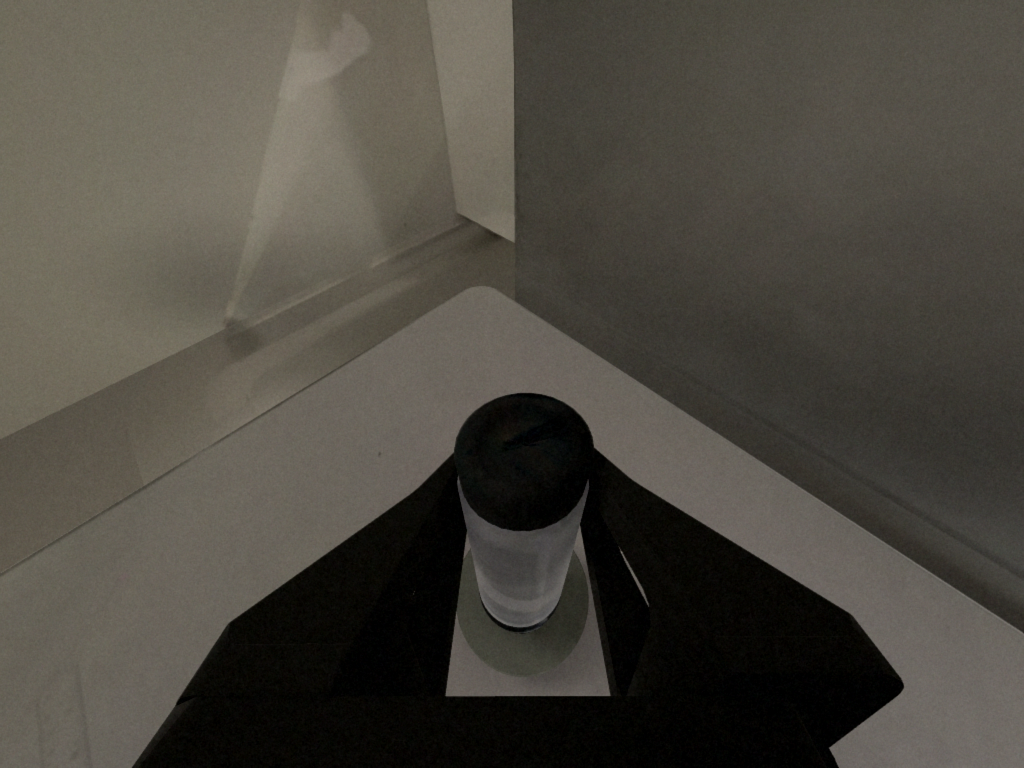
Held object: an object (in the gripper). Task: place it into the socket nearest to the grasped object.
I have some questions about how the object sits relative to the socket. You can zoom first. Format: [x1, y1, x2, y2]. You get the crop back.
[350, 418, 700, 768]
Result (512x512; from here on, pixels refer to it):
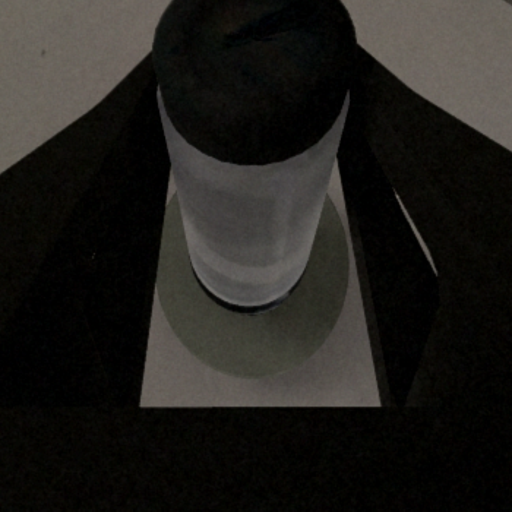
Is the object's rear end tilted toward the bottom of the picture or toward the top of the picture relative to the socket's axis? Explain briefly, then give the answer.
Leading end at (249, 242)
50 mm back along its center line: (243, 195)
If it were straight, that would be at (246, 222)
The difference has a component of 27.3 px toward the top of the picture
At about 3.9 px/mm, that's 27.3 / 3.9 = 7.0 mm
Its rear end leans asin(7.0 / 50) = 8° that way, so its leading end points toward the bottom of the picture
Answer: Up
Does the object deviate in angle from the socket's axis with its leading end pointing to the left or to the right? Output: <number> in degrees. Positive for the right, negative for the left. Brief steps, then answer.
Leading end at (249, 242)
50 mm back along its center line: (243, 195)
If it were straight, that would be at (246, 222)
The difference has a component of 2.6 px to the left
At about 3.5 px/mm, that's 2.6 / 3.5 = 0.7 mm
Its rear end leans asin(0.7 / 50) = 1° that way, so its leading end points to the right
Answer: 1
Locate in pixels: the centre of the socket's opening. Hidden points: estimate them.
(250, 251)
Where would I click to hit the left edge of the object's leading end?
(189, 242)
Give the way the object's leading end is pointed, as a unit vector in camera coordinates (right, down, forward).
[0.05, 0.70, 0.72]
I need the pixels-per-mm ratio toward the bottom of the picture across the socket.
2.8
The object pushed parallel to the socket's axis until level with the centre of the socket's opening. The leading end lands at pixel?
(250, 252)
